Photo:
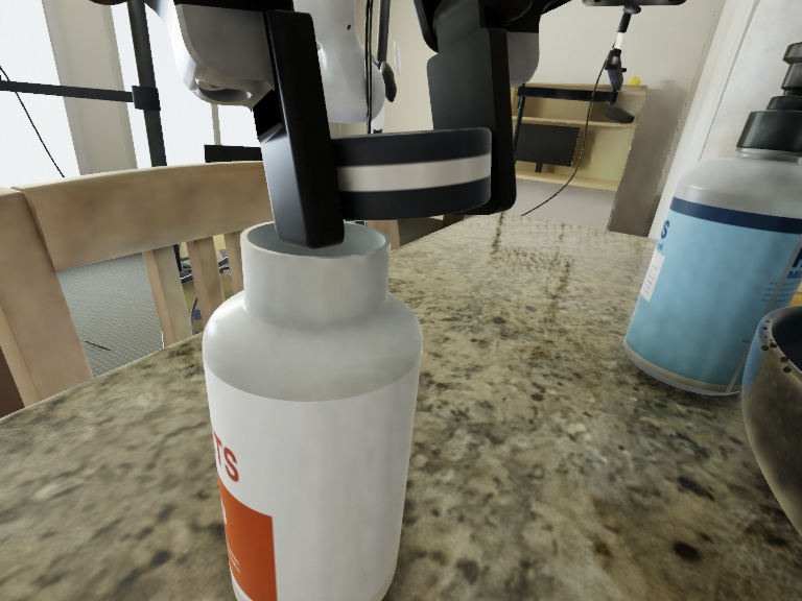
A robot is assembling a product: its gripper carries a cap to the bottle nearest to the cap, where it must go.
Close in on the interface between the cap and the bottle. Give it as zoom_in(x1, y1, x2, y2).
zoom_in(100, 0, 560, 460)
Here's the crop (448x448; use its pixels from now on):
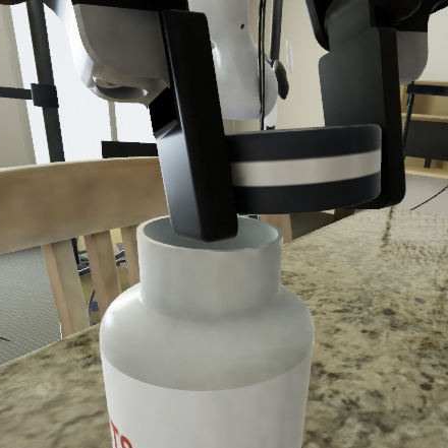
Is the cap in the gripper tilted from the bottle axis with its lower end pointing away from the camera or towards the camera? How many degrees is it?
Towards, 1°
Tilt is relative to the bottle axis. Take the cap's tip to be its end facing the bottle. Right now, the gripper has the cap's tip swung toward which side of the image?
Right
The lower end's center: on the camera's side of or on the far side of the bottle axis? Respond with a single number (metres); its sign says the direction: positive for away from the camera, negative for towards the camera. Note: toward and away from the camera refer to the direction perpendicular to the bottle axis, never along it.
+0.0054
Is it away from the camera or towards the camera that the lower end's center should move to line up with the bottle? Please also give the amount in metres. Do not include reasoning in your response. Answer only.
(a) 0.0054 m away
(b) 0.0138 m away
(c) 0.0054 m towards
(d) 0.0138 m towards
c
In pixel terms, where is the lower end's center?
[292, 196]
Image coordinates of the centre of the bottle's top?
[212, 229]
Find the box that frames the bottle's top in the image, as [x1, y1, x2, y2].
[136, 213, 282, 251]
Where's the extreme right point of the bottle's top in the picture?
[283, 233]
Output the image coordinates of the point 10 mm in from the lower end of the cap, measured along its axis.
[289, 151]
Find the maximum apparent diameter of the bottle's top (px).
146 px
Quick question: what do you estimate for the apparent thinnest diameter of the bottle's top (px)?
38 px
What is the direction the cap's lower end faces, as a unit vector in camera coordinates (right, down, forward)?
[0.06, 0.92, 0.39]
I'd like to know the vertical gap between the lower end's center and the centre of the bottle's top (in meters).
0.0075 m
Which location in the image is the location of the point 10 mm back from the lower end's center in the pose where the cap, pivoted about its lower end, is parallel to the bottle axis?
[296, 151]
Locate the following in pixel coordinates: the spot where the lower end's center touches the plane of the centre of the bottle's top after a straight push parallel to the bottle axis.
[290, 228]
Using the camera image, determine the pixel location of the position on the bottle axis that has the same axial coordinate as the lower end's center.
[212, 195]
